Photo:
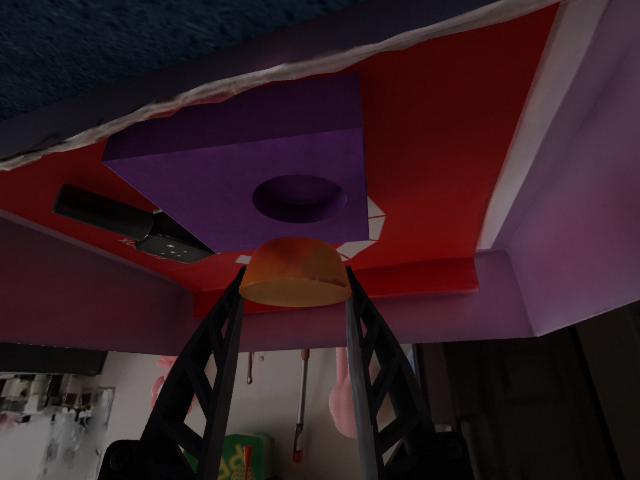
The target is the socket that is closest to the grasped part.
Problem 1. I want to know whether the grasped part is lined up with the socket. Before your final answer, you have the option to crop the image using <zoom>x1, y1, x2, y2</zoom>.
<zoom>200, 140, 400, 340</zoom>
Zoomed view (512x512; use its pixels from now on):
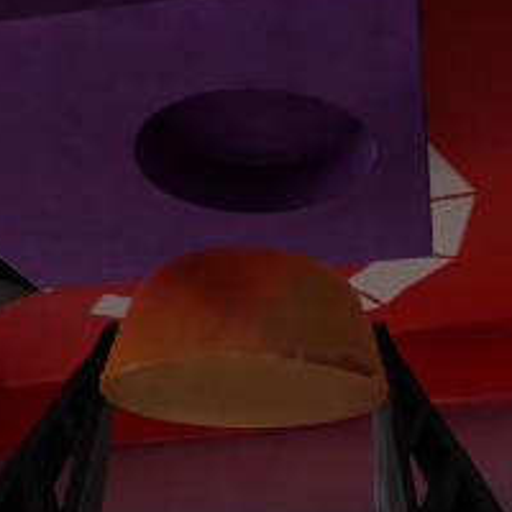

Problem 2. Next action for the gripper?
Move the grasped part 0.9 mm right and 2.4 mm to the far side. Then slide it straight in.

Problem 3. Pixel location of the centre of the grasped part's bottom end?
[248, 287]

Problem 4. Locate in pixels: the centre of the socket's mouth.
[255, 159]

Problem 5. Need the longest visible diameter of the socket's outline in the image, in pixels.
242

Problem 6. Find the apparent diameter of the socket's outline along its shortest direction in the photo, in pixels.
125

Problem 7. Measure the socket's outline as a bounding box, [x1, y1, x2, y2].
[133, 88, 374, 213]

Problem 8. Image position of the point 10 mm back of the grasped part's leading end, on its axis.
[246, 352]

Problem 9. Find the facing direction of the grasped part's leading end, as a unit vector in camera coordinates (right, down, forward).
[0.00, -0.92, 0.40]

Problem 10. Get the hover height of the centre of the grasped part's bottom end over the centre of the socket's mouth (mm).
23.2

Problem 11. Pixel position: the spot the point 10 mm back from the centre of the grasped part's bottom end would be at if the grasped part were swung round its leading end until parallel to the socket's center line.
[248, 352]

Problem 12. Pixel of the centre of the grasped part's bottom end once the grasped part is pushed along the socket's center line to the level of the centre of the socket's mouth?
[249, 151]

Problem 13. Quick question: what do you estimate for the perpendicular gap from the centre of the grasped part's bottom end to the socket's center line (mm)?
2.5
